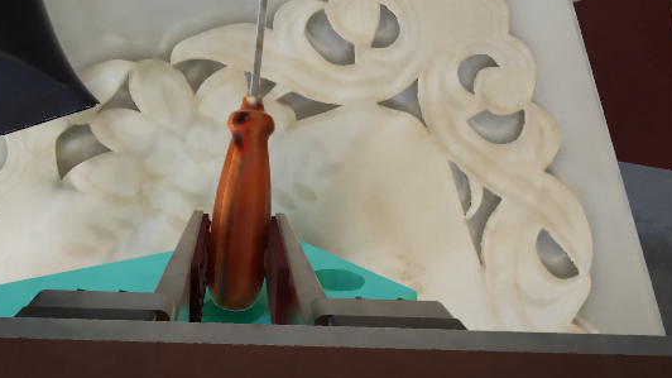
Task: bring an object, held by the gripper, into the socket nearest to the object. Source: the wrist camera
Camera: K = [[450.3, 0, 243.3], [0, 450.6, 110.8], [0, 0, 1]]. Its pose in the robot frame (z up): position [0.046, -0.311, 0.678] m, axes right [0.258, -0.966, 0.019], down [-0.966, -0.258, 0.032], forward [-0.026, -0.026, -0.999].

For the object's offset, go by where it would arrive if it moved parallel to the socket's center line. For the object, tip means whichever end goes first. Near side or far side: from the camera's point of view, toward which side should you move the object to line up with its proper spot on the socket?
Far side

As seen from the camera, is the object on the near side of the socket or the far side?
near
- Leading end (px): (232, 307)

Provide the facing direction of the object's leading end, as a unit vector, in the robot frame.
[-0.98, -0.15, 0.13]

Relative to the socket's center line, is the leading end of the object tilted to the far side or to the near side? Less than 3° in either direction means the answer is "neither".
Near side

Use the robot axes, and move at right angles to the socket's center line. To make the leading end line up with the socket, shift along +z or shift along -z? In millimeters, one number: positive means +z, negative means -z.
-2.8

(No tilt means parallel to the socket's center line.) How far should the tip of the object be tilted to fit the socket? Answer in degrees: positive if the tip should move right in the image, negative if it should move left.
+7°

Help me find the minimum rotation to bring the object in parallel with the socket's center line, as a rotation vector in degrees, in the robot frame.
[2, -7, 6]
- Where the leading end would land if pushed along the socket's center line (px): (232, 313)
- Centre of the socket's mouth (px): (232, 309)

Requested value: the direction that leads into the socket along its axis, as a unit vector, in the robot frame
[-0.96, -0.26, 0.00]
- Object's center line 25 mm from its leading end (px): (240, 230)
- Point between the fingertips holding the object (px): (238, 243)
